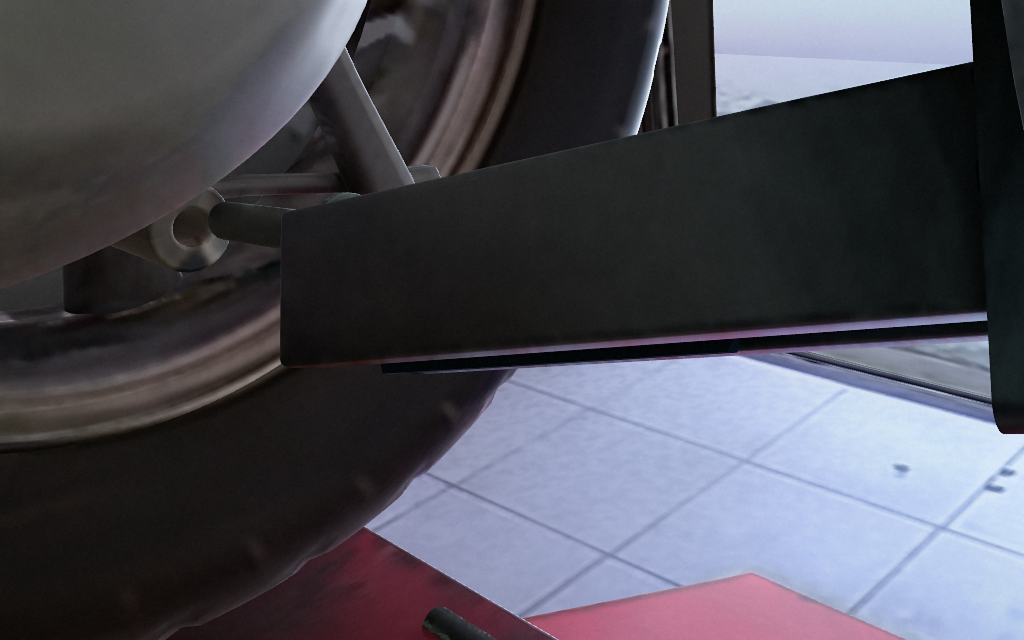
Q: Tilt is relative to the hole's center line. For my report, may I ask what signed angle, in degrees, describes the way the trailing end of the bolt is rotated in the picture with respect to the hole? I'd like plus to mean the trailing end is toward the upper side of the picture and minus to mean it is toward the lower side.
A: +4.2°

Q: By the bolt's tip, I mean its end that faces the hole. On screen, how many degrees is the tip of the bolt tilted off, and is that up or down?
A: 4.2°, down

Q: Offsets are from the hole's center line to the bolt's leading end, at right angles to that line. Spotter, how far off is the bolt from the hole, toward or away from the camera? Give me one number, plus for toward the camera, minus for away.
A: +1.4 mm

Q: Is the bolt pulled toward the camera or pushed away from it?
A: pulled

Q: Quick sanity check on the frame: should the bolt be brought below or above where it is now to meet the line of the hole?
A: Below

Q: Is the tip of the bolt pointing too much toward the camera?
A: No
